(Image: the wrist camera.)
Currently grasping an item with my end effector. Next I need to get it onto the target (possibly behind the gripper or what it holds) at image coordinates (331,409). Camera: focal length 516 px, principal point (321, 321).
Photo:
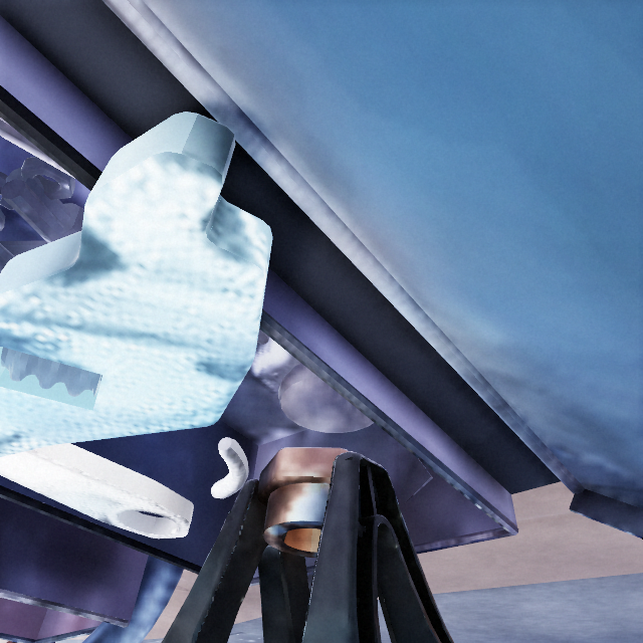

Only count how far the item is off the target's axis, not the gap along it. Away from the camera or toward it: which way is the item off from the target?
toward
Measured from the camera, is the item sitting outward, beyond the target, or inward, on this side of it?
Inward
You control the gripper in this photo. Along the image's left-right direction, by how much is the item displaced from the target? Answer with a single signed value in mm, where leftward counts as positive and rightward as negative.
+2.2 mm
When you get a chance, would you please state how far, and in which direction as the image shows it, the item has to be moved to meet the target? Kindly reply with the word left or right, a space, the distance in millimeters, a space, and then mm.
right 2.2 mm
